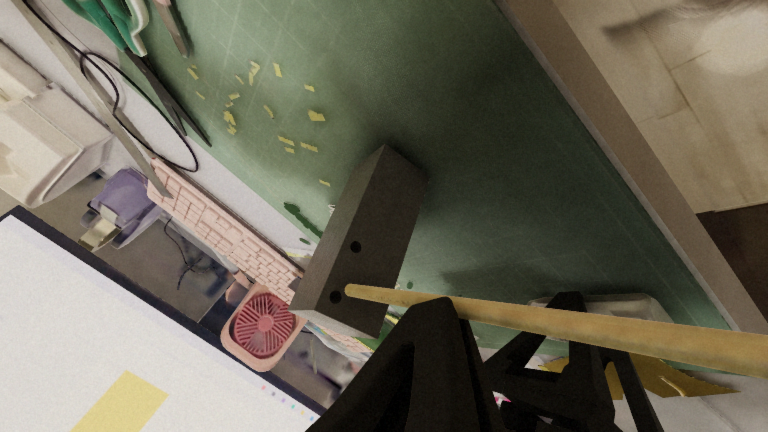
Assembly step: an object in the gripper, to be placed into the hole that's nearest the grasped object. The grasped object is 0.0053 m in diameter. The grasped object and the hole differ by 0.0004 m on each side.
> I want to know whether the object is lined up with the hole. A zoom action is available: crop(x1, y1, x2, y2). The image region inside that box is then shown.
crop(300, 260, 400, 360)
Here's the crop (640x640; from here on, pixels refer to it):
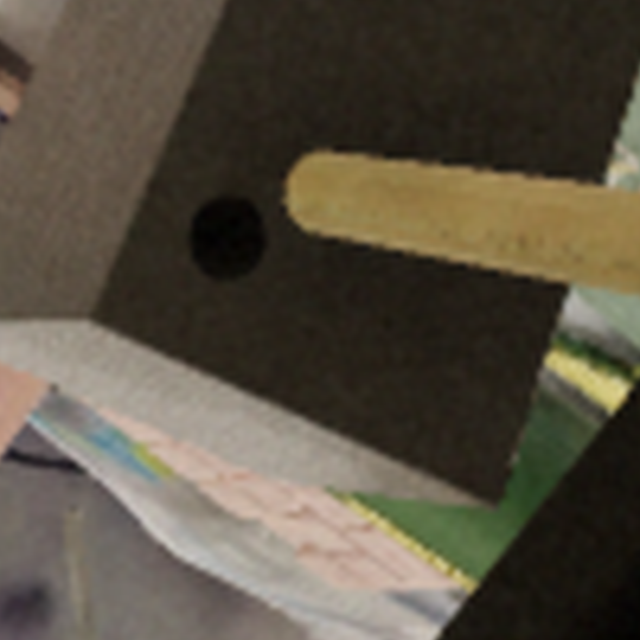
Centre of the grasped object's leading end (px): (318, 191)
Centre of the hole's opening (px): (227, 237)
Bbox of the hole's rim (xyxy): [188, 194, 266, 280]
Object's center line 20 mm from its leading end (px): (462, 214)
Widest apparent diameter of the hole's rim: 87 px
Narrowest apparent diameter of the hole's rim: 77 px
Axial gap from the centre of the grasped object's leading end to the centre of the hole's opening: 14 mm
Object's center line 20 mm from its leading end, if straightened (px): (468, 172)
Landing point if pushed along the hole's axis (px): (233, 201)
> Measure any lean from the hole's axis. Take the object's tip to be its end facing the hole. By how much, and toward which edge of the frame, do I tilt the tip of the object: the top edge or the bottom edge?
7° toward the bottom edge
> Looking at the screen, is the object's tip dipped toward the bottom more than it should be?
No
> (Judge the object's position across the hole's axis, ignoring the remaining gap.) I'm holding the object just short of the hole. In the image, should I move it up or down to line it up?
down
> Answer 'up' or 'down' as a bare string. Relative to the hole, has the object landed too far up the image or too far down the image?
up
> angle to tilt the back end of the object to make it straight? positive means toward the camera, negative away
-2°
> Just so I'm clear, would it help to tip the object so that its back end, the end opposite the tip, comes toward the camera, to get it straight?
No
